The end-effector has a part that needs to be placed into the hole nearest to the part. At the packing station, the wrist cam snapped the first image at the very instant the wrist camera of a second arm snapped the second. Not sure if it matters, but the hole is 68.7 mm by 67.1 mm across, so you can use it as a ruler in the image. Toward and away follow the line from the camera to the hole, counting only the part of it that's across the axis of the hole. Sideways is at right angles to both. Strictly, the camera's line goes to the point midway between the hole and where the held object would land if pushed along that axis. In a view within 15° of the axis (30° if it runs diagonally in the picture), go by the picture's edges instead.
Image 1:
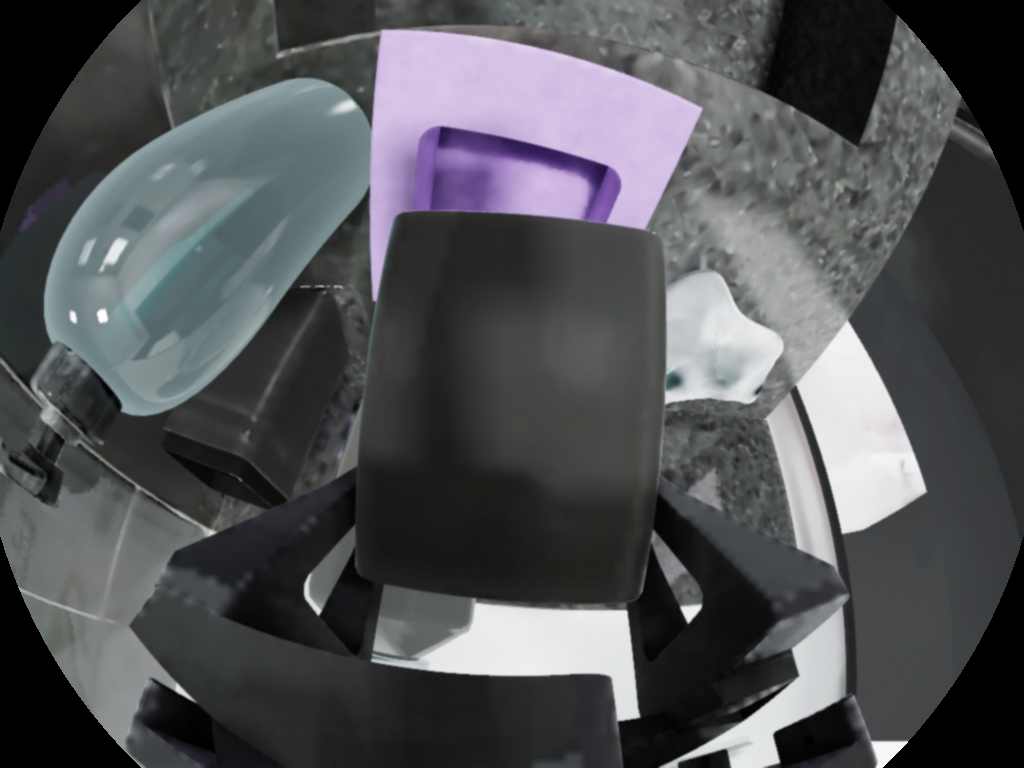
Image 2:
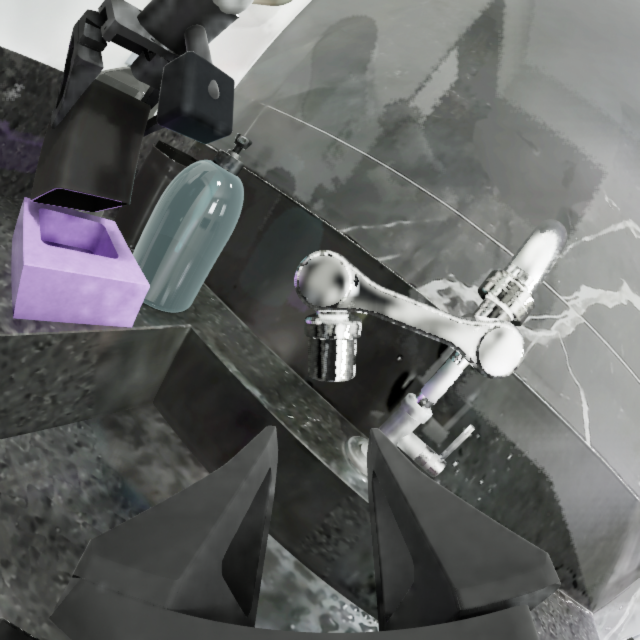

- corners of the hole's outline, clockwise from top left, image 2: (38, 207), (103, 224), (120, 260), (41, 243)
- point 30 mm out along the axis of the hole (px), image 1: (493, 274)
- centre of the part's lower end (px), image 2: (77, 201)
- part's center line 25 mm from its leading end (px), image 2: (83, 171)
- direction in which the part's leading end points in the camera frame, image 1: [0.08, -0.99, 0.10]
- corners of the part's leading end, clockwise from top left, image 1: (385, 209), (672, 233), (606, 311), (437, 297)
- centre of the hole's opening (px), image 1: (503, 227)
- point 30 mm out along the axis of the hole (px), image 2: (90, 199)
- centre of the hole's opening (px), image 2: (76, 232)
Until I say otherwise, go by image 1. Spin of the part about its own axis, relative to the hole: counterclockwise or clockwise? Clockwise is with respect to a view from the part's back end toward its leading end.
counterclockwise
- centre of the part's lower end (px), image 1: (525, 269)
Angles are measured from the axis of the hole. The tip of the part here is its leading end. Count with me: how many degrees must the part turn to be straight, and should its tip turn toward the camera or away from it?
32 degrees, away from the camera.
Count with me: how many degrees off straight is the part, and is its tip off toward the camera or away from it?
32 degrees, toward the camera.
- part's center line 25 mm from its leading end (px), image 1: (518, 348)
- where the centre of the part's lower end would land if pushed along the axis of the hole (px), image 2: (66, 230)
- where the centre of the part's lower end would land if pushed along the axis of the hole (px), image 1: (529, 231)
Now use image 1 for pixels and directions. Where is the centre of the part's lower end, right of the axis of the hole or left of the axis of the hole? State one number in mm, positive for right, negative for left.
9.3
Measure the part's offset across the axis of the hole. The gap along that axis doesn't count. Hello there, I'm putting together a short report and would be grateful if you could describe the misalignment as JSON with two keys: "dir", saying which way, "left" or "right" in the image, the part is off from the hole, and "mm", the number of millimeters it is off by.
{"dir": "right", "mm": 9.3}
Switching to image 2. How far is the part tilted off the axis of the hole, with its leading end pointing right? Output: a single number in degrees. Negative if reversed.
15
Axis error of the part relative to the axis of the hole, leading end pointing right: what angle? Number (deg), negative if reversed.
15
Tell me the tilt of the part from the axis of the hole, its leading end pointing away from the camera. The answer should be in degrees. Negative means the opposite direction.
-29
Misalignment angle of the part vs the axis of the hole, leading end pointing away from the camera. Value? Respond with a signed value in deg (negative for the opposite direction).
-29
